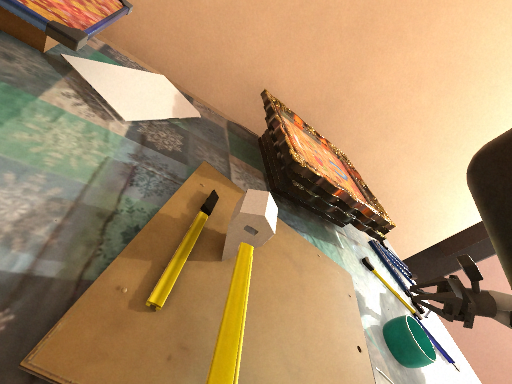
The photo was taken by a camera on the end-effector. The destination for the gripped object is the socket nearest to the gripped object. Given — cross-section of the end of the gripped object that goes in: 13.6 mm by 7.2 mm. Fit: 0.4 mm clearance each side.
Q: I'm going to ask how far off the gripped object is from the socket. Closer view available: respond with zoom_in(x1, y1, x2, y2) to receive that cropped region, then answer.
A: zoom_in(190, 190, 300, 300)
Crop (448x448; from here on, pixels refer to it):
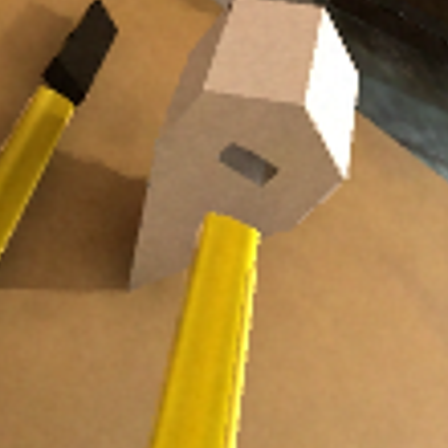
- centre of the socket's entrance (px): [248, 164]
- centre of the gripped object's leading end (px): [229, 230]
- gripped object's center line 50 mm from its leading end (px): [196, 401]
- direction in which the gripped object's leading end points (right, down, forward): [0.08, -0.40, 0.91]
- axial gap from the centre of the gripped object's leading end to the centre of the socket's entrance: 22.3 mm
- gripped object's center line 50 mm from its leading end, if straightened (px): [179, 424]
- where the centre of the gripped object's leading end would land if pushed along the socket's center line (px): [245, 165]
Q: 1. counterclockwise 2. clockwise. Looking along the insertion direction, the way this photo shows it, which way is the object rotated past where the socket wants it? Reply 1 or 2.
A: 1
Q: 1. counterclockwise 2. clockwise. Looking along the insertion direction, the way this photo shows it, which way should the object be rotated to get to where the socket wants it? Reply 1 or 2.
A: 2
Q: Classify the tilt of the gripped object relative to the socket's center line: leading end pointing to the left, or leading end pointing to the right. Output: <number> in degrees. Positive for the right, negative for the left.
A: -2
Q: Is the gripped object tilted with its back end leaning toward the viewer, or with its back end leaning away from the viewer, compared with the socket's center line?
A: toward
